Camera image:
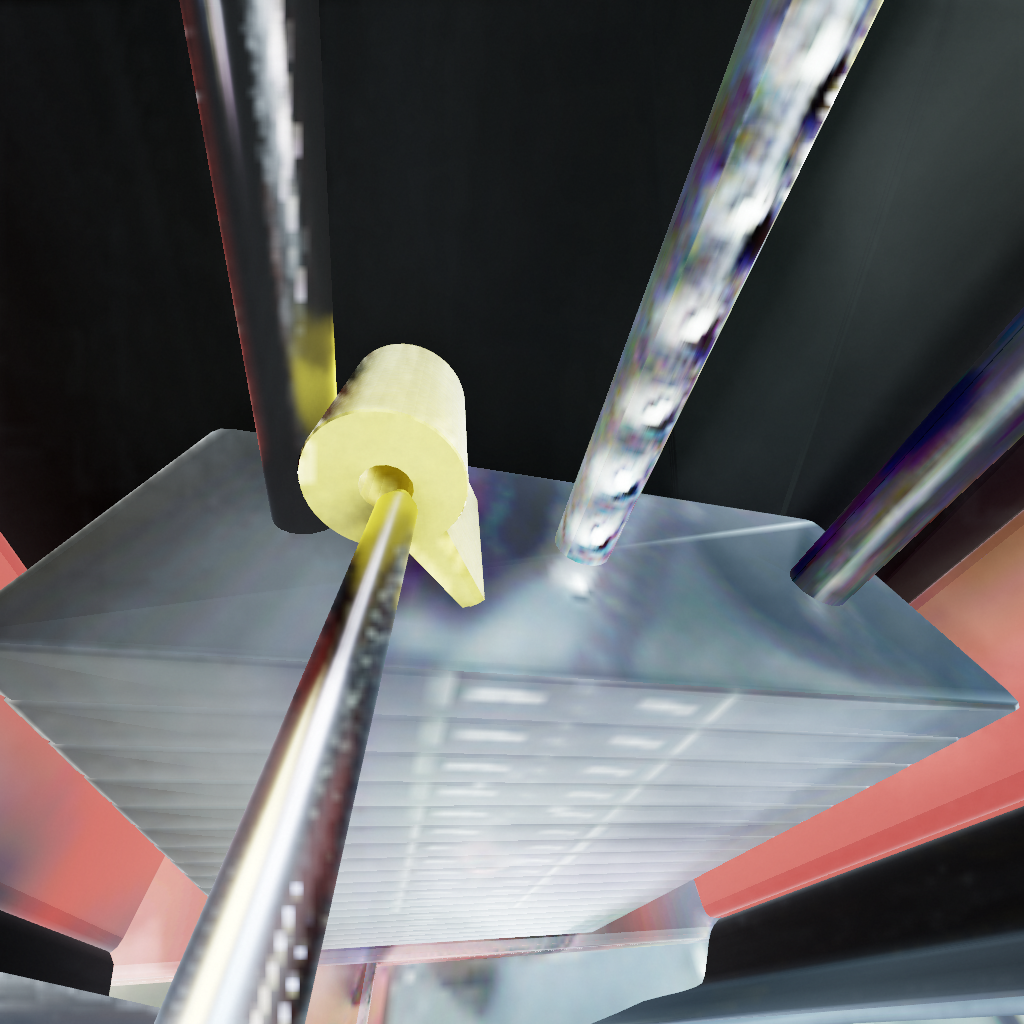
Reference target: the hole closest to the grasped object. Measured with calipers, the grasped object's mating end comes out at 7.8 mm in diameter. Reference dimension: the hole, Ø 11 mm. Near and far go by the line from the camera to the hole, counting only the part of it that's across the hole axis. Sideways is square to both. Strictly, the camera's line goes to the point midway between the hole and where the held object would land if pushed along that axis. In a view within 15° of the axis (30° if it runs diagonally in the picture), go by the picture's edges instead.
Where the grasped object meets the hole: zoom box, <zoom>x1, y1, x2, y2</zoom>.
<zoom>310, 420, 490, 600</zoom>
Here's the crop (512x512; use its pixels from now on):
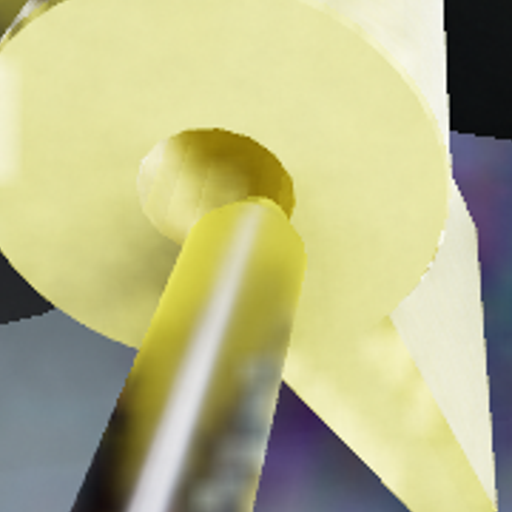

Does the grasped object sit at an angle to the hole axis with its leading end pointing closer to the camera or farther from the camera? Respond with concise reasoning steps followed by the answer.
Leading end at [257, 221]
20 mm back along its center line: [203, 389]
If it were straight, that would be at [217, 420]
The difference has a component of 26.4 px closer to the camera
At about 12.84 px/mm, that's 26.4 / 12.84 = 2.1 mm
Its back end leans asin(2.1 / 20) = 6° that way, so its leading end points farther from the camera
Final answer: Farther

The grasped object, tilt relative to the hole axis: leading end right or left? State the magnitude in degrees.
3° right

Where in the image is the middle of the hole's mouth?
[217, 194]

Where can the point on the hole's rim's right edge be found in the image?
[294, 212]

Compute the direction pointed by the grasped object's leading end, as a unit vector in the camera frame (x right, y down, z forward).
[-0.10, -0.50, 0.86]

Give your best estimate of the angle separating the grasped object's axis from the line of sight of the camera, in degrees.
29

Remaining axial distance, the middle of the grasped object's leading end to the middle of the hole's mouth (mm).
3.0 mm

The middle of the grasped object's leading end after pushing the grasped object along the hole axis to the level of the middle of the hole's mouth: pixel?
[262, 198]
